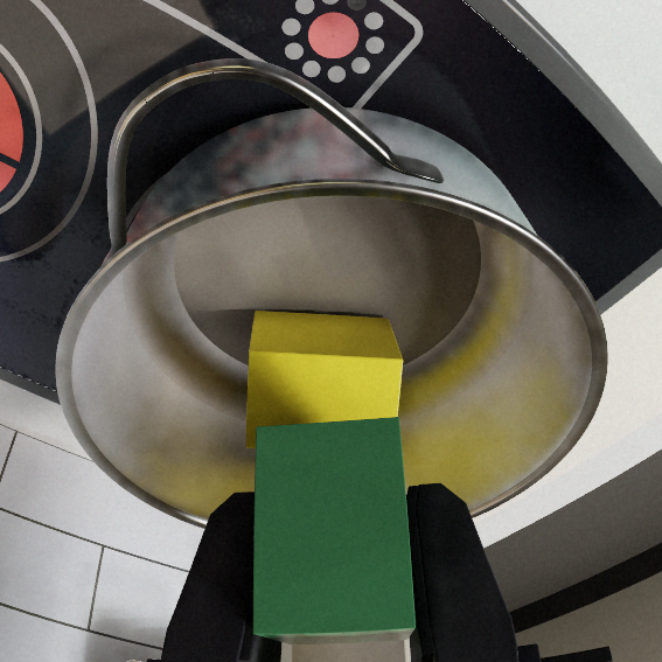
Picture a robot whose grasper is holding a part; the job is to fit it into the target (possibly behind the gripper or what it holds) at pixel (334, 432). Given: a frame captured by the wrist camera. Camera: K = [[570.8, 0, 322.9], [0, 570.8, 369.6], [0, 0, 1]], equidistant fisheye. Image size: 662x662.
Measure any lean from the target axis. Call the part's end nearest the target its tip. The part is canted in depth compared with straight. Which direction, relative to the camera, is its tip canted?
Toward the camera
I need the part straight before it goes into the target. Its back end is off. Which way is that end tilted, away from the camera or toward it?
Away from the camera.
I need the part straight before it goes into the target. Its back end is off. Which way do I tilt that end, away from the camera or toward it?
Toward the camera.
